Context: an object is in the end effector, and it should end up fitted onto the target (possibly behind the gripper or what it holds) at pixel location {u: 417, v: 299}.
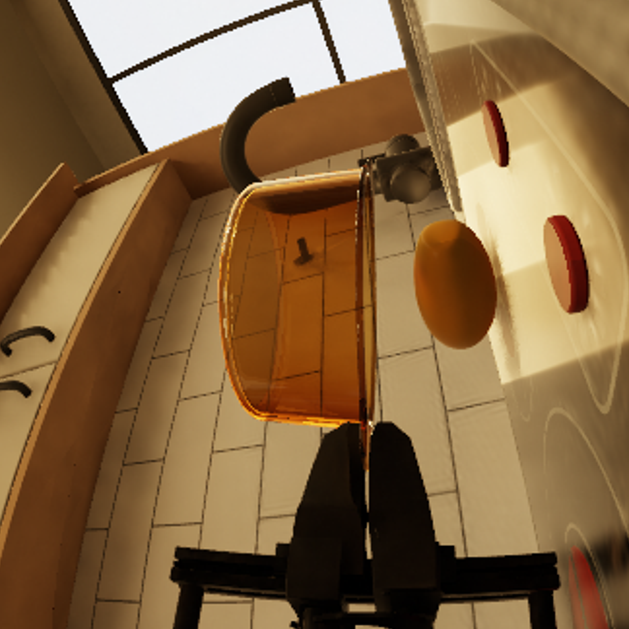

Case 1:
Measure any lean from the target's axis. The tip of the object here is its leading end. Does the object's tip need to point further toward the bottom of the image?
No
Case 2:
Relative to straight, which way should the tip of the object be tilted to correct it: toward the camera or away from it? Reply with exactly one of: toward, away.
toward
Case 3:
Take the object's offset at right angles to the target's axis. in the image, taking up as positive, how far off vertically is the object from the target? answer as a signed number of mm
+3 mm
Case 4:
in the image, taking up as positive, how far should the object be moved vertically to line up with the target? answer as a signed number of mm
-3 mm
